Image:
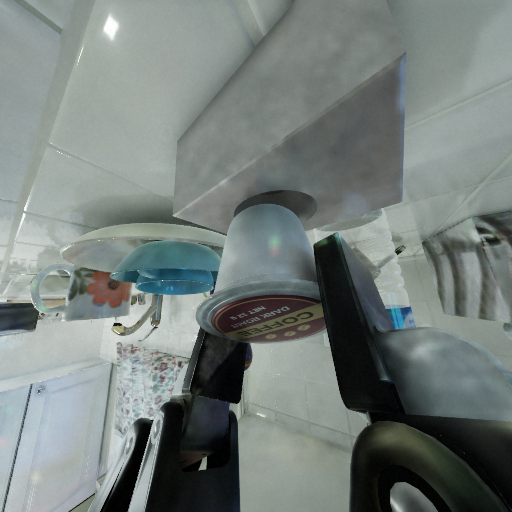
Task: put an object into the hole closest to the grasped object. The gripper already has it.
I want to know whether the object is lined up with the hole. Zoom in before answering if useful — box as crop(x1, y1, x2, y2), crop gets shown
crop(140, 130, 370, 360)
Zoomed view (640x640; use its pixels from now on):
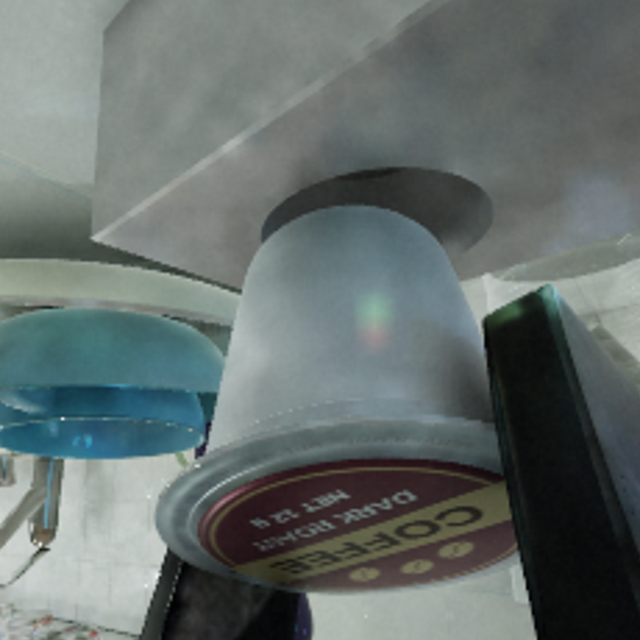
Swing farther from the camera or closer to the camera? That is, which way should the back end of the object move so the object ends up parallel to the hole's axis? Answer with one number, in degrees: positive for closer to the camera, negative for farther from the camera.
-27
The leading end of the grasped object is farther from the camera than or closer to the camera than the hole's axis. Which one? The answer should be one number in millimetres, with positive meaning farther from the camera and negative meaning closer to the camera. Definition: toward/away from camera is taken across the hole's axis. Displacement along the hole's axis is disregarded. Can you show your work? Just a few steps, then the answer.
Leading end at [347, 290], hole at [374, 237]
Gap along the axis ≈ 8.7 mm
Pushed straight in, it lands at [344, 248]
Its miss has a component of 7.5 px farther from the camera
Scale that way ≈ 2.45 px/mm
Offset = 7.5 / 2.45 = 3.1 mm
=> 3.1
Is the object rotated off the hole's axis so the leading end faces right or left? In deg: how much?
Left, 1°
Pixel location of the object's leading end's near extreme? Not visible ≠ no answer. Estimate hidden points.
[336, 201]
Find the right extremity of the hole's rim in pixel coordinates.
[491, 224]
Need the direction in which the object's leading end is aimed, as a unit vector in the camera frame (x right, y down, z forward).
[-0.02, -0.75, 0.66]
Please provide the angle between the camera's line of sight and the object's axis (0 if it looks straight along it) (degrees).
42°
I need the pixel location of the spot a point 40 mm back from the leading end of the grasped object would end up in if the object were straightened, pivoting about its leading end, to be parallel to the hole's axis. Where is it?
[365, 518]
